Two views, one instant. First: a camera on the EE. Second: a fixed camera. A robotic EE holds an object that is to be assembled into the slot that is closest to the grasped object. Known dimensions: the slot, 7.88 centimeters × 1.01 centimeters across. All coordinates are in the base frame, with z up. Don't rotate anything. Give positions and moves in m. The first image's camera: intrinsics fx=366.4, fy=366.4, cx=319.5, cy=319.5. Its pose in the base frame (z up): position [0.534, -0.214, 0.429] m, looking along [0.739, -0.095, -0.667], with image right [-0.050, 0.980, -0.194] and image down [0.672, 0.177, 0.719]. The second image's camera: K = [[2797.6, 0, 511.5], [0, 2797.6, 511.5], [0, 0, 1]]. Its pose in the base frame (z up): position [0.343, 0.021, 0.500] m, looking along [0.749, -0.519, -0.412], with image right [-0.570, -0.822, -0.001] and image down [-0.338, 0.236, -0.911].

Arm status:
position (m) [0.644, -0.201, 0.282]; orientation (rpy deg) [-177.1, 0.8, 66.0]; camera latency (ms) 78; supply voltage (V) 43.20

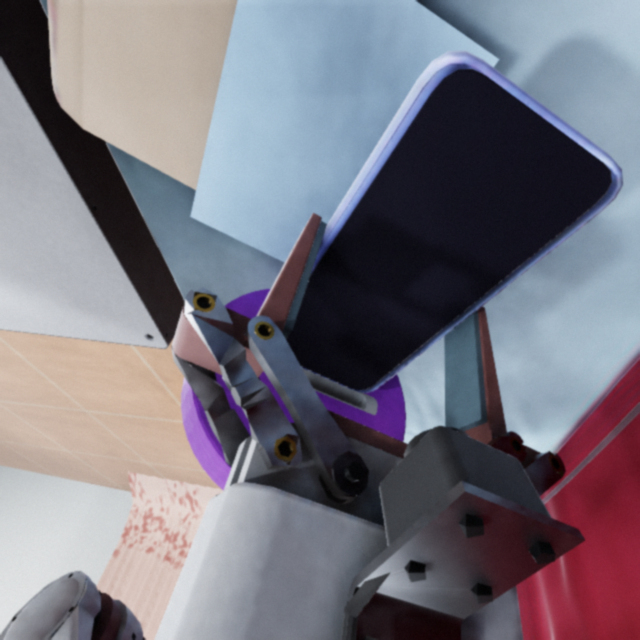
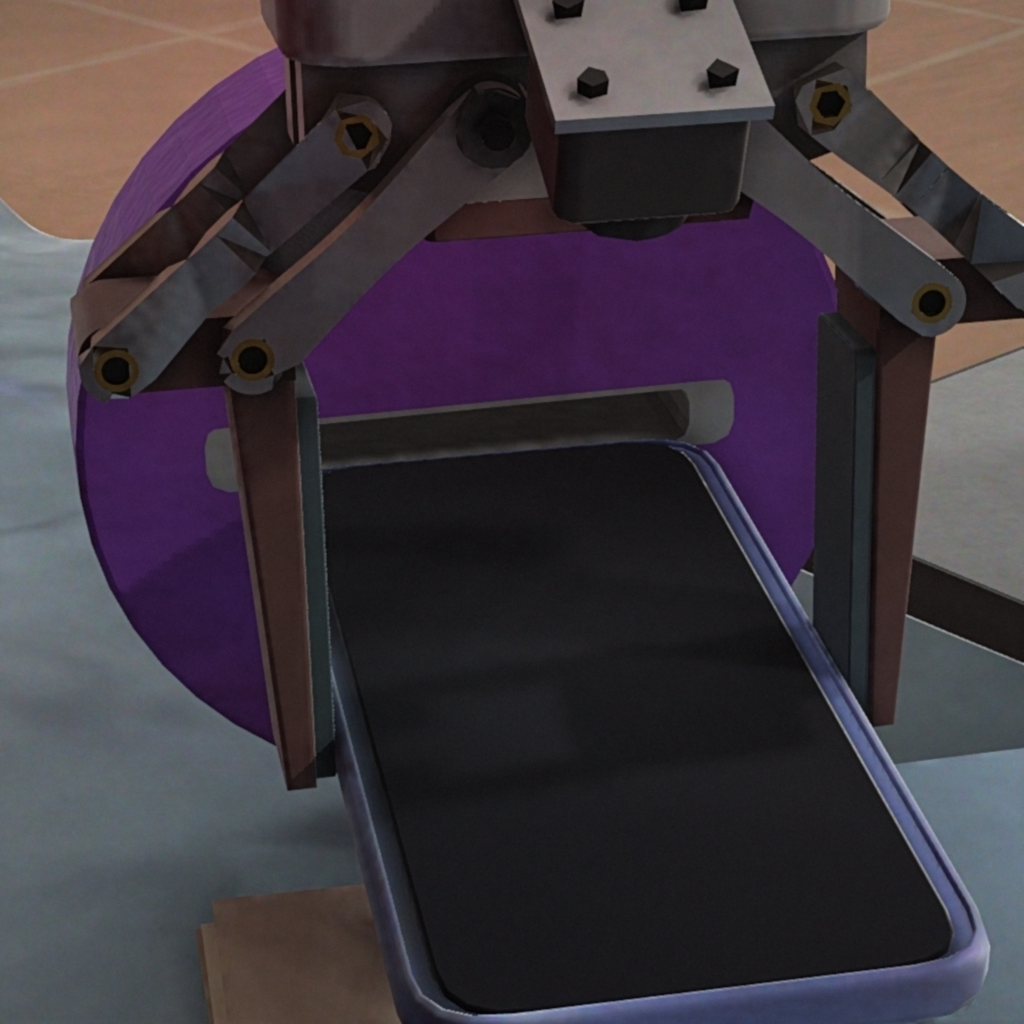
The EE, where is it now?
[0.644, -0.201, 0.282]
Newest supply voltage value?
43.20 V
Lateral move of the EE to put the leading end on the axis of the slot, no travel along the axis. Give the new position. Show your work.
Now at [0.644, -0.201, 0.282]
Move by [0.001, 0.002, 0.005]
x: 0.644 + 0.001 = 0.645
y: -0.201 + 0.002 = -0.199
z: 0.282 + 0.005 = 0.287
Final answer: [0.645, -0.199, 0.287]
